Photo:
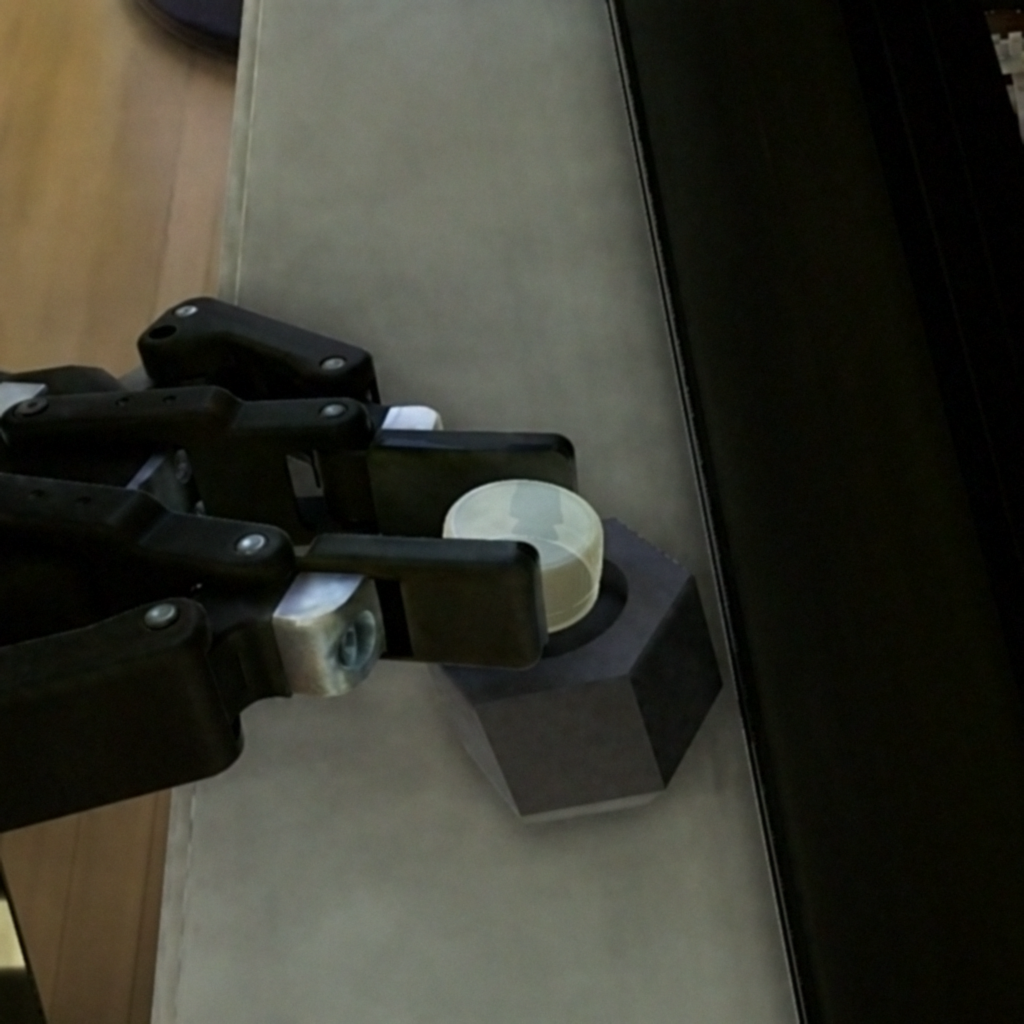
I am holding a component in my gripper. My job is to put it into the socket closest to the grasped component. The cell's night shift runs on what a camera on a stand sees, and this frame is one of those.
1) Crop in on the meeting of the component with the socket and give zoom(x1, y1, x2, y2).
zoom(360, 400, 720, 760)
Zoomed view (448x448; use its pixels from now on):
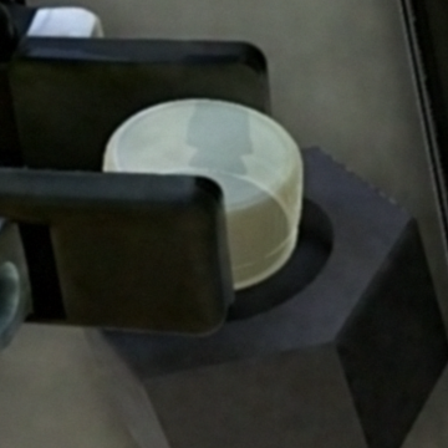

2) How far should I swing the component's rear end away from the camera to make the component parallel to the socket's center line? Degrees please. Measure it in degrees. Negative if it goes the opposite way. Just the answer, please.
7

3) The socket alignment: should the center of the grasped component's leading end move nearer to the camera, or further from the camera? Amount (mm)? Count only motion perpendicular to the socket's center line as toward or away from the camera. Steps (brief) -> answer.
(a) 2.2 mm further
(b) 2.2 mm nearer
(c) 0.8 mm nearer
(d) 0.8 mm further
Leading end at (199, 227), socket at (236, 253)
Gap along the axis ≈ 8.1 mm
Pushed straight in, it lands at (216, 270)
Its miss has a component of 9.3 px nearer to the camera
Scale that way ≈ 4.31 px/mm
Offset = 9.3 / 4.31 = 2.2 mm
So: a

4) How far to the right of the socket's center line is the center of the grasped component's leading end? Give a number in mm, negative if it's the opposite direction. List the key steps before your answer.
Leading end at (199, 227), socket at (236, 253)
Gap along the axis ≈ 8.1 mm
Pushed straight in, it lands at (216, 270)
Its miss has a component of 24.9 px to the left
Scale that way ≈ 7.03 px/mm
Offset = 24.9 / 7.03 = 3.5 mm
So: -3.5

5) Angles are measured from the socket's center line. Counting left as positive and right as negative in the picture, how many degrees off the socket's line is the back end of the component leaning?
-18°

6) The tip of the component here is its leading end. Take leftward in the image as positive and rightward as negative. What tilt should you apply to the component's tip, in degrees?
-18°

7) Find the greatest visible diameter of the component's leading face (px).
193 px

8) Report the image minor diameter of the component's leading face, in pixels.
126 px

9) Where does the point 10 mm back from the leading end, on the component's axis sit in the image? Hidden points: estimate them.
(203, 170)

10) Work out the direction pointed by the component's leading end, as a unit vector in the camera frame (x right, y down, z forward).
[-0.04, 0.80, 0.60]

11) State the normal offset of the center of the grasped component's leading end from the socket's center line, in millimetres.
4.1 mm
